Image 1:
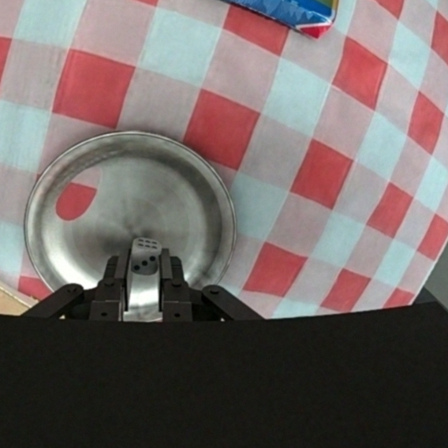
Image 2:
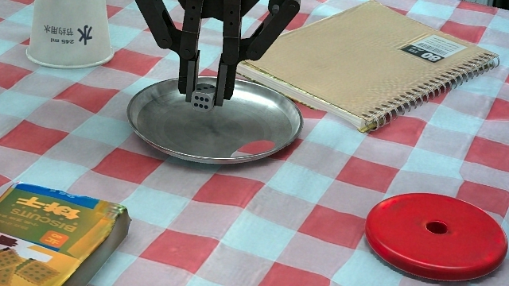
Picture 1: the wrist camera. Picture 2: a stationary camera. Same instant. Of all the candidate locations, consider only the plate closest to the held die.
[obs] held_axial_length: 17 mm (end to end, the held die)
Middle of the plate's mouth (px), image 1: (129, 239)
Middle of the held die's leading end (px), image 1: (145, 250)
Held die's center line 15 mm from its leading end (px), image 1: (144, 261)
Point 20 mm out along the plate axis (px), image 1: (127, 253)
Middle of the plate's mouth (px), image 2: (215, 115)
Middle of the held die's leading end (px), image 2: (203, 107)
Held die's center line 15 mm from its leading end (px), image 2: (205, 90)
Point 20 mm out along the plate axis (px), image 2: (217, 92)
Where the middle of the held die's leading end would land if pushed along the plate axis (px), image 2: (203, 110)
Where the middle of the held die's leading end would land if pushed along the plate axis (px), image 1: (145, 248)
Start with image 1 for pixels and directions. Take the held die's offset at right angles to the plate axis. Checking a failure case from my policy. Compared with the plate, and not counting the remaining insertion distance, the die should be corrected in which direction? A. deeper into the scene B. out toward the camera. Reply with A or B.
B
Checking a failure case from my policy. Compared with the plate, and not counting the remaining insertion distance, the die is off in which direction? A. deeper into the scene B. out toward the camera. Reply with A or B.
A
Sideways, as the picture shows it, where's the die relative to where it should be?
Too far right
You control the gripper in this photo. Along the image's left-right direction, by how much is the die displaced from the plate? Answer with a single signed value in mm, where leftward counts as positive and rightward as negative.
-10.3 mm
